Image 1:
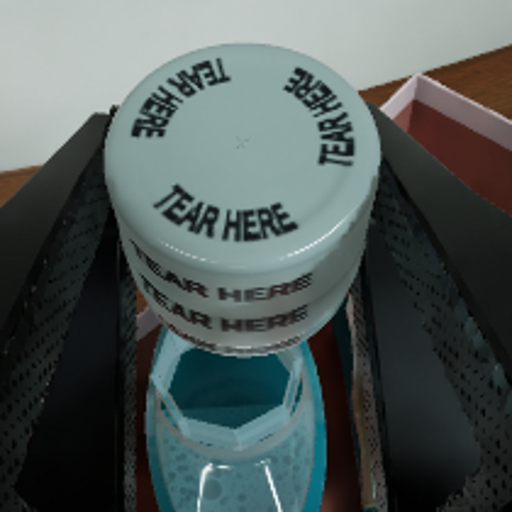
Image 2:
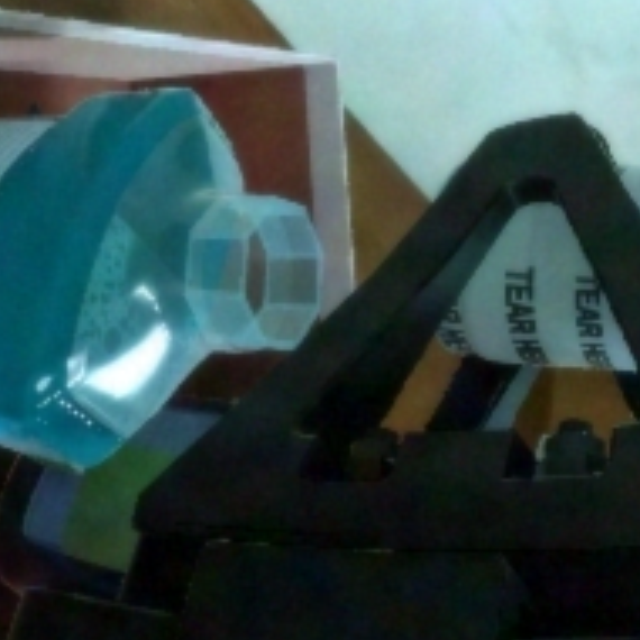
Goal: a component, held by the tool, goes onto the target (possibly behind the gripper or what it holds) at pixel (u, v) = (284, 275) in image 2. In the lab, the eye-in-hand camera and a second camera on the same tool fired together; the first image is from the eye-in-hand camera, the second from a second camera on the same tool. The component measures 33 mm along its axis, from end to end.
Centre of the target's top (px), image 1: x=227, y=368
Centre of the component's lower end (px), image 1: x=245, y=258
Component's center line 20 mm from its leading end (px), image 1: x=243, y=195
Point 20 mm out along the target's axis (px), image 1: x=220, y=325
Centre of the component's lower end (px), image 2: x=463, y=255
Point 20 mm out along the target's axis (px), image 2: x=393, y=277
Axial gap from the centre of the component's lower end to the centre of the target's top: 28.5 mm
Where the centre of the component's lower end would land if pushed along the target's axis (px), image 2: x=308, y=254
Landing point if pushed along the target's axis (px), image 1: x=250, y=331
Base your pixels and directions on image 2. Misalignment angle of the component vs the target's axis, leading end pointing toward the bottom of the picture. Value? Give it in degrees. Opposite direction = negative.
-5
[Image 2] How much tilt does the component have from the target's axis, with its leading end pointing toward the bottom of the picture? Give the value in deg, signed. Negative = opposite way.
-5
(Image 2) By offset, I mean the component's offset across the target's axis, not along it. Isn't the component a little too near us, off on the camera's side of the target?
No
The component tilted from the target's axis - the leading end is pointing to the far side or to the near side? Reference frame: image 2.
Far side
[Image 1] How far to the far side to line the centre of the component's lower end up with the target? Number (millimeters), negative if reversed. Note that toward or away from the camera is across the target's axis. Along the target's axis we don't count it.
-7.0
